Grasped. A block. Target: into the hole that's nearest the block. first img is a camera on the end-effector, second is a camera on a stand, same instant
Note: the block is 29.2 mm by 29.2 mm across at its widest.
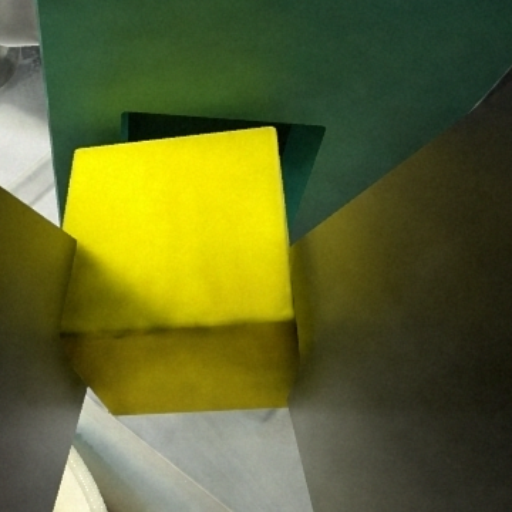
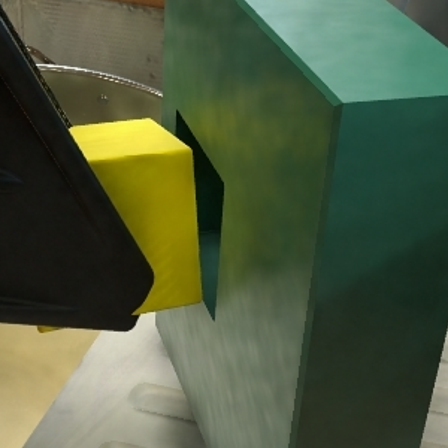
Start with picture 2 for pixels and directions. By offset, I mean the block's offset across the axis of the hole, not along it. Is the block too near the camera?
No

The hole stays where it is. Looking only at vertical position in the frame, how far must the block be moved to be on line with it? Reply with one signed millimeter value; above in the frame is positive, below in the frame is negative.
-1.8 mm

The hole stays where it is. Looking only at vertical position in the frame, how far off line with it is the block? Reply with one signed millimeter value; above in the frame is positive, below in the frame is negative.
+1.8 mm

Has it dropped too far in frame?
No

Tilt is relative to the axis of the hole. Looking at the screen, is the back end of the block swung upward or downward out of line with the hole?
downward

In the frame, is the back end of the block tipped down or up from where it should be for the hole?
down
